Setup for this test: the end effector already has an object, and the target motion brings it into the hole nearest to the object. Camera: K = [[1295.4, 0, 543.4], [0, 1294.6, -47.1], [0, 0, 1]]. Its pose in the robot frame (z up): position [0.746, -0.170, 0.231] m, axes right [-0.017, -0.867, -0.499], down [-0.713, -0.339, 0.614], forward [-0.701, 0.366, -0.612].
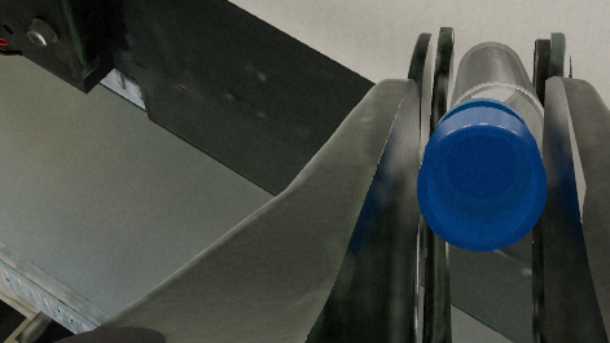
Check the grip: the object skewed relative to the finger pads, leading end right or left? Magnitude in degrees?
left, 1°
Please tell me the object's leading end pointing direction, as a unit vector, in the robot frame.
[-0.60, 0.45, -0.66]
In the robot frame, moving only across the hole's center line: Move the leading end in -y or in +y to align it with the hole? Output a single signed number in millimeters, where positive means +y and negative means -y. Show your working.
Move right ≈ 1.8 mm, along [-0.05, -0.85, -0.53]
Move down in the image ≈ -0.3 mm, along [-0.71, -0.34, 0.61]
y: 1.8 × -0.85 + -0.3 × -0.34 = -1.4 mm
=> -1.4
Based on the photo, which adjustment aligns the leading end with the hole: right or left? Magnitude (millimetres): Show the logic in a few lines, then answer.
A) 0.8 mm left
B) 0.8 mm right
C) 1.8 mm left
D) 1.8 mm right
Leading end at (481,142), hole at (497,133)
Gap along the axis ≈ 4.6 mm
Pushed straight in, it lands at (481,136)
Its miss has a component of 15.7 px left
Scale that way ≈ 8.71 px/mm
Offset = 15.7 / 8.71 = 1.8 mm
=> D
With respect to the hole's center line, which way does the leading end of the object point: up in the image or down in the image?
up
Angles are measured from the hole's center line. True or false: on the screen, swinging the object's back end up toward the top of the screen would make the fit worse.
False
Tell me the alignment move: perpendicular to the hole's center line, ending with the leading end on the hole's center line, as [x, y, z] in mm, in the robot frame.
[0.1, -1.4, -1.1]
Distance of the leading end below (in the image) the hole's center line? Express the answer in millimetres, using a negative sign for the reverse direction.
0.3
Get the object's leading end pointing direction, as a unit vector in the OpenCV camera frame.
[-0.05, -0.13, 0.99]
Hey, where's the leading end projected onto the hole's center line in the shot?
(498,139)
